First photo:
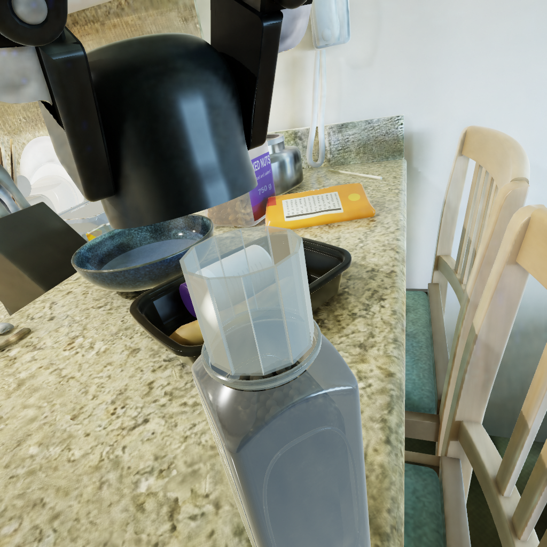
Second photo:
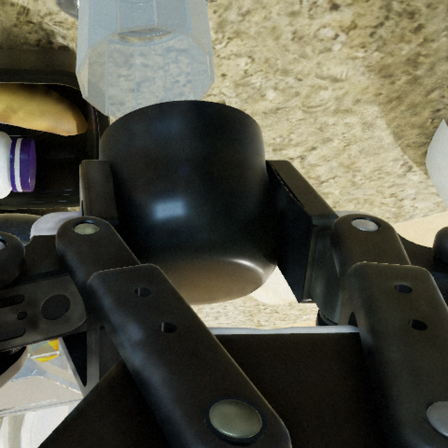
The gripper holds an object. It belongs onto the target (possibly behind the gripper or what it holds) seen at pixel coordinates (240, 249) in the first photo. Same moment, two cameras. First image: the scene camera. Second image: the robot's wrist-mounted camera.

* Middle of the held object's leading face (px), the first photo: (186, 203)
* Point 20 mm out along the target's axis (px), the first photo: (227, 189)
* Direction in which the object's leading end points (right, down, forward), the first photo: [0.24, 0.90, 0.36]
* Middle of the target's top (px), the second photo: (145, 77)
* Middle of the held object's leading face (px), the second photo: (179, 146)
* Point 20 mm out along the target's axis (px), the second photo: (148, 130)
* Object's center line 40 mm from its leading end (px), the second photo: (189, 281)
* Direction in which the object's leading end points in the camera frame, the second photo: [0.02, -0.87, 0.49]
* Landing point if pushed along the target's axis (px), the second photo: (175, 101)
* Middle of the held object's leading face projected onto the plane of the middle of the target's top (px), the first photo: (200, 253)

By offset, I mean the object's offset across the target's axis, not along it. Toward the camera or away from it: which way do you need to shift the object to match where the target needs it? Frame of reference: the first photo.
Toward

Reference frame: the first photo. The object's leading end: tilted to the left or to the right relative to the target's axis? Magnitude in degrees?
Right, 4°

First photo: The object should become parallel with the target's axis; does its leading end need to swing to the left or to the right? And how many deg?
Left, 4°

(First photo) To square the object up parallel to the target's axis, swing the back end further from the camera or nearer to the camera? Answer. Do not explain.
Nearer
